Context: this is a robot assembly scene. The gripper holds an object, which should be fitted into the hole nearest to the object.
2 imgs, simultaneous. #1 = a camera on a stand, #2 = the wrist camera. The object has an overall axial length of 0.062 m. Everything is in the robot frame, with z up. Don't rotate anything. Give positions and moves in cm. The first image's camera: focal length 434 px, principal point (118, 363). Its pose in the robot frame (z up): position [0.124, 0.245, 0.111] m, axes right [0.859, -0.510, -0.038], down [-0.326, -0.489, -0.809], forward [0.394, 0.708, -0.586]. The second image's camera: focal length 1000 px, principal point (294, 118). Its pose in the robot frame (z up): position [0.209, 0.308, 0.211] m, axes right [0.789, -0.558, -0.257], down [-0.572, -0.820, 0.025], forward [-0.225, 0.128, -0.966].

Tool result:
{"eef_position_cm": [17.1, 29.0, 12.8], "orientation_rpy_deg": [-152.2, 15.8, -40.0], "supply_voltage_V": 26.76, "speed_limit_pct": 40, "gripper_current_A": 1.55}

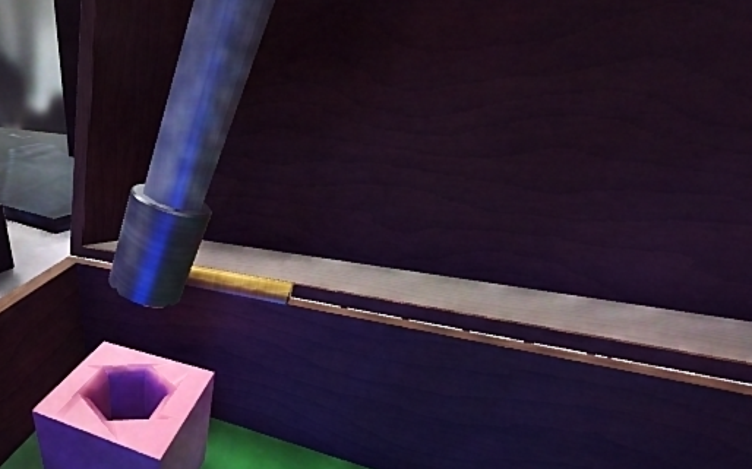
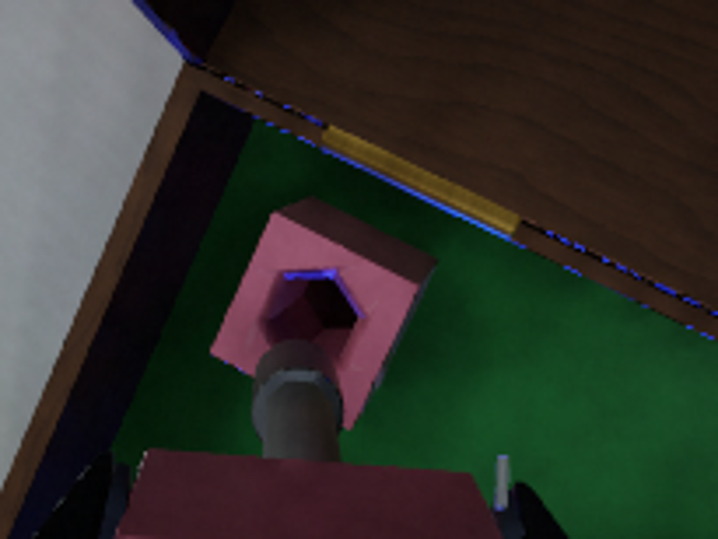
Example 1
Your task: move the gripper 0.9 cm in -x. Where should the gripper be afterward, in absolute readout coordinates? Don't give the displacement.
[16.2, 29.0, 12.8]
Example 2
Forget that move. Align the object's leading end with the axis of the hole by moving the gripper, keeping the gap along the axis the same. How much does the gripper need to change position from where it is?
[-0.1, 0.4, 0.0]
